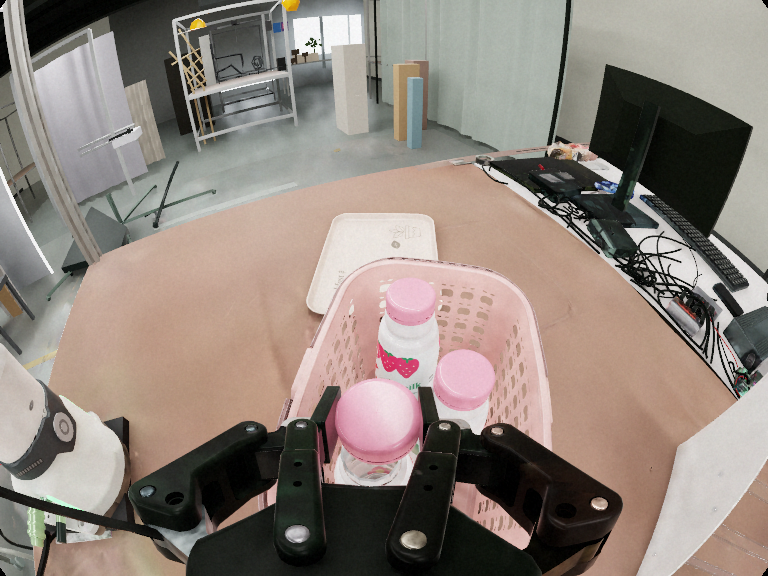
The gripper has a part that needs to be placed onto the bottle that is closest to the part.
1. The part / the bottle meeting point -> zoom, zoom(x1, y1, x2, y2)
zoom(280, 380, 410, 510)
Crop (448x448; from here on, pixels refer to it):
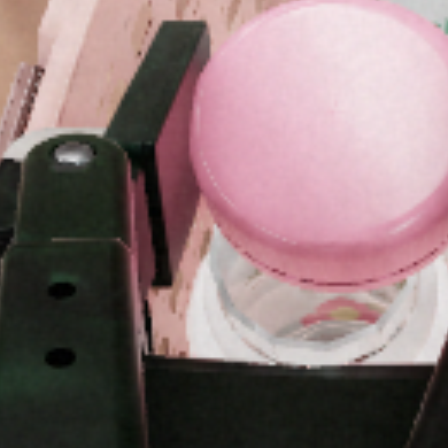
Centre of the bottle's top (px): (313, 251)
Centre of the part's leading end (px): (341, 161)
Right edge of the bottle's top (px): (418, 238)
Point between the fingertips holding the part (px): (344, 81)
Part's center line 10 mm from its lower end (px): (337, 132)
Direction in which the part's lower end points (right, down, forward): [0.04, 0.74, 0.68]
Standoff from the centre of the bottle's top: 28.3 mm
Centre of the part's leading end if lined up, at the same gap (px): (302, 191)
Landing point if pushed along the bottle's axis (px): (347, 225)
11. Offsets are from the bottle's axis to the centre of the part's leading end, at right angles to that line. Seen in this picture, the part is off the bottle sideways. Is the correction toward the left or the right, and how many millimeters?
Toward the left, 6.0 mm
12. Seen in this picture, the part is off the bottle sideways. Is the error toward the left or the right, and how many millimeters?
Toward the right, 6.0 mm
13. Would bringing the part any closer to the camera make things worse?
No
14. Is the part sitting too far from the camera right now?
Yes
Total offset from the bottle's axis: 7.2 mm
